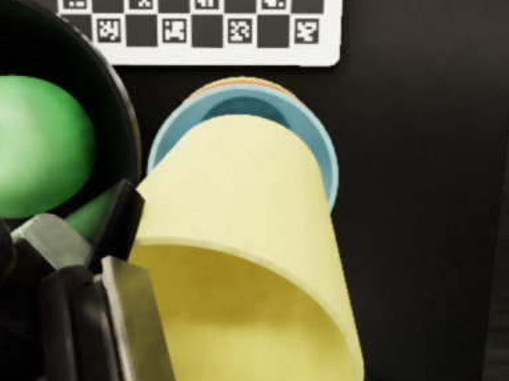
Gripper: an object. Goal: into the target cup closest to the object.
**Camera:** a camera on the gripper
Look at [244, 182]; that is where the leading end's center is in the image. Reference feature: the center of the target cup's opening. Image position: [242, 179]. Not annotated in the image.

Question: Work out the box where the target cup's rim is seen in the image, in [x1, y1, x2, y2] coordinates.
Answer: [152, 90, 332, 263]
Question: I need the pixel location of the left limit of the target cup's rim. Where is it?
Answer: [152, 179]
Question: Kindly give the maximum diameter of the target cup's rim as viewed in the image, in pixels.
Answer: 180
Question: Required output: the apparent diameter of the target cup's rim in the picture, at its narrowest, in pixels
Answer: 171
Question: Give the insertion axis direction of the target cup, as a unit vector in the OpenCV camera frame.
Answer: [0.03, -0.20, 0.98]
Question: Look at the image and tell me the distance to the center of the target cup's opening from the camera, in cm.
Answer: 20.5 cm
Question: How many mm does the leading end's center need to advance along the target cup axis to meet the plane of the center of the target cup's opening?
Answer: Unclear when looking along the axis: about 6 to 28 mm. A look from the side would settle it.
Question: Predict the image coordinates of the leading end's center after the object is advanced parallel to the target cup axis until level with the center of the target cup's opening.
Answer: [244, 172]
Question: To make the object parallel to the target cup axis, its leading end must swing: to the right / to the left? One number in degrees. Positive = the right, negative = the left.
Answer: -8
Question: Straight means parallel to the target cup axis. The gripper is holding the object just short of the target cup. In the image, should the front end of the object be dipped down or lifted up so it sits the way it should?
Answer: down
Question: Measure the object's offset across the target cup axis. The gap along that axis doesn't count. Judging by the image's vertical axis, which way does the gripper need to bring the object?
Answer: Down
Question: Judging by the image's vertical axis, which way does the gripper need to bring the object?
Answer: Down
